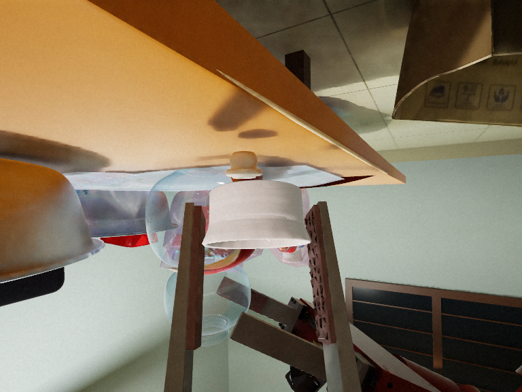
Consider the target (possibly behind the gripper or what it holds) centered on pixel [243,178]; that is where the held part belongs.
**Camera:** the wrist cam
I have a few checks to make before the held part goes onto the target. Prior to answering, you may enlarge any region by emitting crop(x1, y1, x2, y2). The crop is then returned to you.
crop(180, 120, 310, 250)
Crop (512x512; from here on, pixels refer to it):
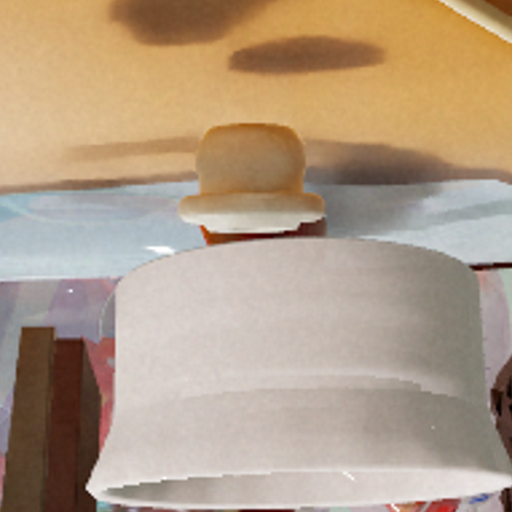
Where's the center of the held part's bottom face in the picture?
(298, 290)
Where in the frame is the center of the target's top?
(251, 229)
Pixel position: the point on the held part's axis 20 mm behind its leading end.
(302, 463)
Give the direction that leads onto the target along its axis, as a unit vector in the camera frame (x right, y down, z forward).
[-0.02, -1.00, 0.01]
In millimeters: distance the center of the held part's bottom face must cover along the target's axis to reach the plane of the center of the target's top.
7.2 mm
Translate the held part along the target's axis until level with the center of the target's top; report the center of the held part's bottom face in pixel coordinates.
(297, 228)
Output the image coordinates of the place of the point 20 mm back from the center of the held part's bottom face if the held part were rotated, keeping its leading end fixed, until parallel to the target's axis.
(301, 462)
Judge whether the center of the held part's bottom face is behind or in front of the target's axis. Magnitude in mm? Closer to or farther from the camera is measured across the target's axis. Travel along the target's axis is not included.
Unclear from this view: somewhere between 17.0 mm in front and 1.0 mm behind. I'd look again from closer, or from another side.
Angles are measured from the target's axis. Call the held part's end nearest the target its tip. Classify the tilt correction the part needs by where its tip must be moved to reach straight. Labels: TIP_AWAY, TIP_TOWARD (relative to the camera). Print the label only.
TIP_TOWARD
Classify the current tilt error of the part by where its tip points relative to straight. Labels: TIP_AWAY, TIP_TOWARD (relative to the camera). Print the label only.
TIP_AWAY
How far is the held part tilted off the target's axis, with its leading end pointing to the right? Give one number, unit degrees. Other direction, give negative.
0
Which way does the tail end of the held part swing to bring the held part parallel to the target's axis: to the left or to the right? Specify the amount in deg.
0 degrees
